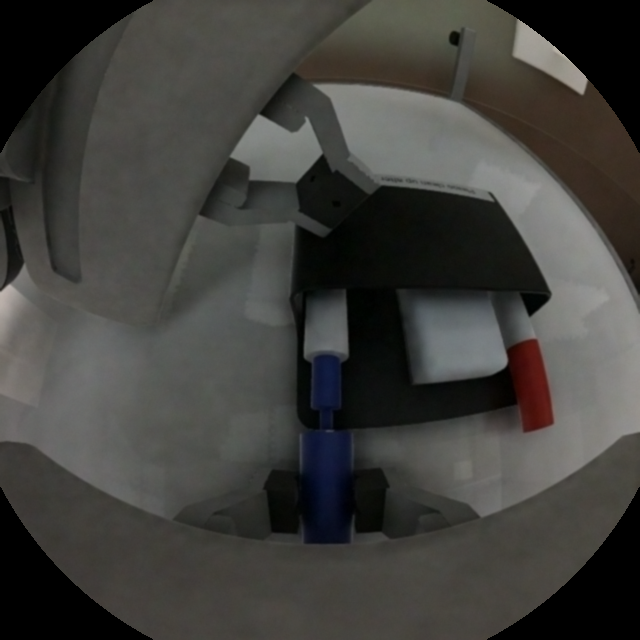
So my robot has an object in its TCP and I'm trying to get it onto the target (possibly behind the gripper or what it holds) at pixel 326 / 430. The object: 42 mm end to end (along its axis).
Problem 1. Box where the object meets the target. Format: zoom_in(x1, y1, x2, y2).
zoom_in(280, 400, 390, 510)
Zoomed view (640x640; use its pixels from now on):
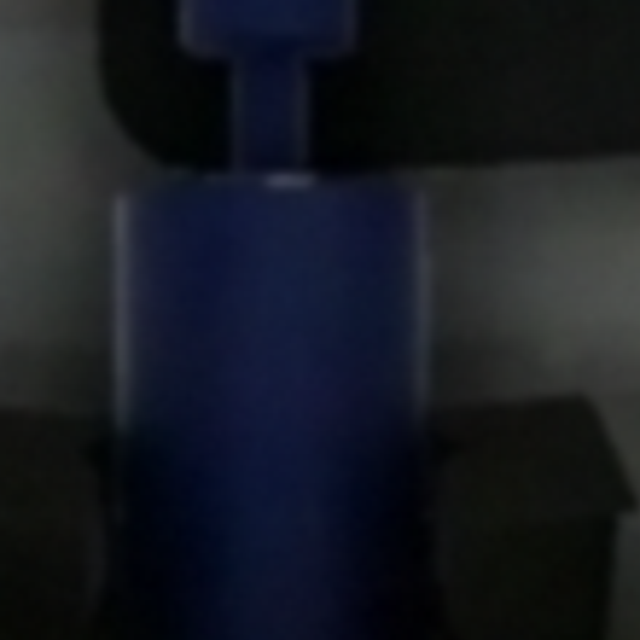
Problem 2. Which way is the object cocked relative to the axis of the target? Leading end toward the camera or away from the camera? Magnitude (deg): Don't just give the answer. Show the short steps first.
Leading end at (270, 201)
20 mm back along its center line: (273, 515)
If it were straight, that would be at (273, 510)
The difference has a component of 5.8 px toward the camera
At about 3.08 px/mm, that's 5.8 / 3.08 = 1.9 mm
Its rear end leans asin(1.9 / 20) = 5° that way, so its leading end points away from the camera
=> Away, 5°
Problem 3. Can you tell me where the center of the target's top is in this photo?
(267, 176)
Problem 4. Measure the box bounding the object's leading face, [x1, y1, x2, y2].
[117, 183, 424, 216]
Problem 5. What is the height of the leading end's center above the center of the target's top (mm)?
1.6 mm
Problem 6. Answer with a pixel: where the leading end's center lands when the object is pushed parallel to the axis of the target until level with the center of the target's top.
(270, 176)
